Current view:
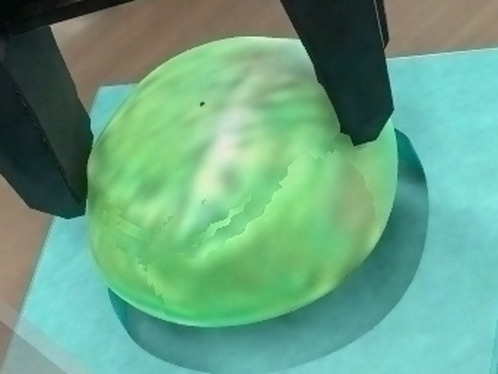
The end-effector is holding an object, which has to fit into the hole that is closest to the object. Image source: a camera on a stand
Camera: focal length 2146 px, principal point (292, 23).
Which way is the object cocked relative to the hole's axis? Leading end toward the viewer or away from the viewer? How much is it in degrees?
0°
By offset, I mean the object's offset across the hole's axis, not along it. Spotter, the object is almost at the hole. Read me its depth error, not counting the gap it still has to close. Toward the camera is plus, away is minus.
-3.6 mm
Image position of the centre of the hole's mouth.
(269, 236)
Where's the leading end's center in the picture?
(249, 201)
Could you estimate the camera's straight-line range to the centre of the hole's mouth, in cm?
41.1 cm
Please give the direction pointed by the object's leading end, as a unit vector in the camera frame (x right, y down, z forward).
[0.33, 0.70, 0.63]
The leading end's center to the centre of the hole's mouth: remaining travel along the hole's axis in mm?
7.2 mm
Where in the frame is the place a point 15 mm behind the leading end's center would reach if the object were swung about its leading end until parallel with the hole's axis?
(223, 147)
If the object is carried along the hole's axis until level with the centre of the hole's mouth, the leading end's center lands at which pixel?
(261, 225)
